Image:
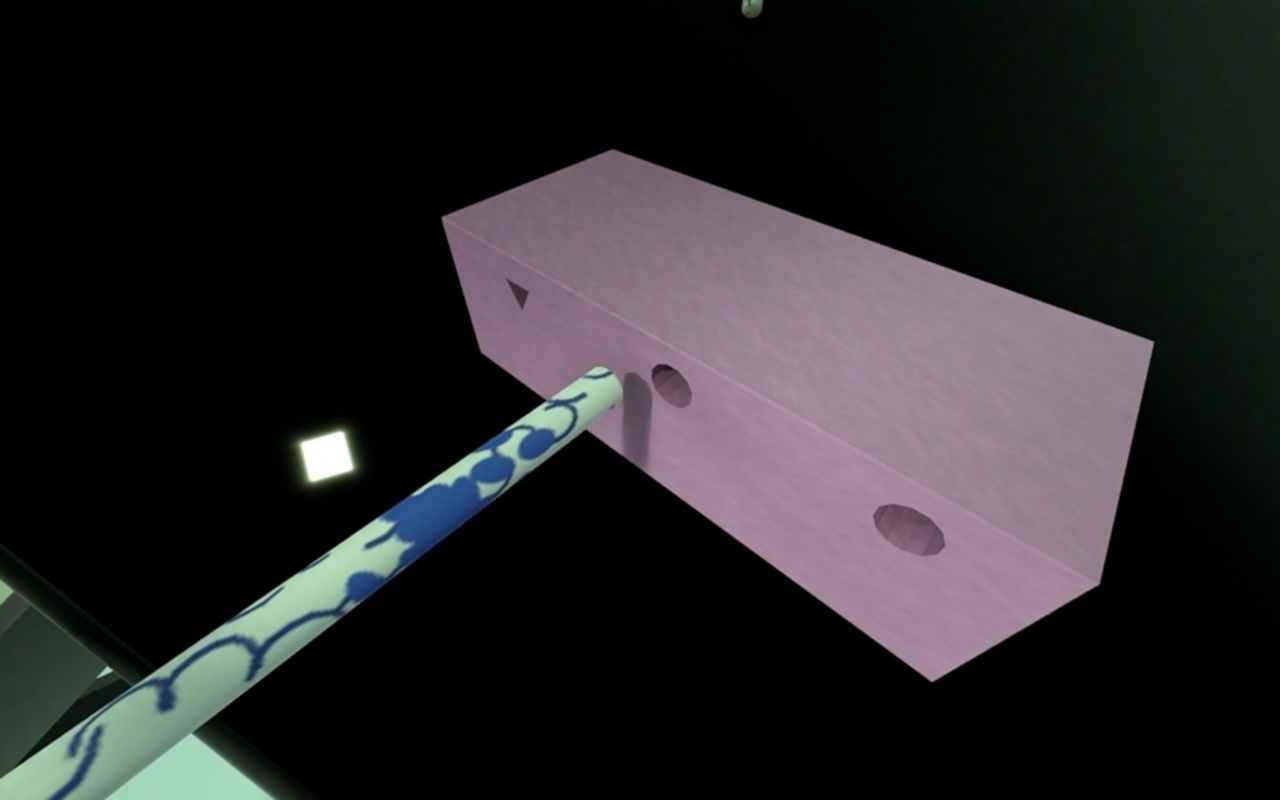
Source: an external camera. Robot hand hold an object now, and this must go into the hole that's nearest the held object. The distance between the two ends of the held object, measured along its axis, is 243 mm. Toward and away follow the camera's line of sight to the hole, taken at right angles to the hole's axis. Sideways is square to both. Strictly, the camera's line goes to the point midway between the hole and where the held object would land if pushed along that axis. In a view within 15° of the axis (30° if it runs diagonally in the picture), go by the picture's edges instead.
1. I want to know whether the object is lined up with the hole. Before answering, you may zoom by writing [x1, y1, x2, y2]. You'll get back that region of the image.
[440, 270, 740, 570]
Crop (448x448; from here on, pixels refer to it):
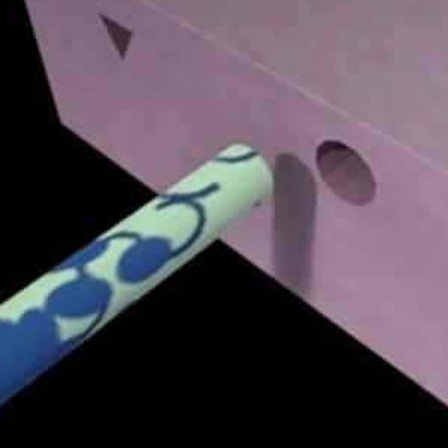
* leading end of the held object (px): (255, 168)
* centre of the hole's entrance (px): (345, 173)
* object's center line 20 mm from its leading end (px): (112, 273)
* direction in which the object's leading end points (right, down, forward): [0.68, -0.53, 0.51]
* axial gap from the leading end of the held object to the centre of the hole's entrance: 6.8 mm
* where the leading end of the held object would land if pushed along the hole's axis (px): (295, 138)
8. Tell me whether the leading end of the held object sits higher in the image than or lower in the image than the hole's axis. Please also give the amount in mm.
6.8 mm higher
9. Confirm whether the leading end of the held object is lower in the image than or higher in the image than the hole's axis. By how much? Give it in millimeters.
6.8 mm higher
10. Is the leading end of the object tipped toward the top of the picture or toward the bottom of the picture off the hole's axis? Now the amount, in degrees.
1° down
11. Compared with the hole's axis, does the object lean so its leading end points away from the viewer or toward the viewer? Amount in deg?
1° toward
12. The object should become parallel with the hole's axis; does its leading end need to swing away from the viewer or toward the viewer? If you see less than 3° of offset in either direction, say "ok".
ok
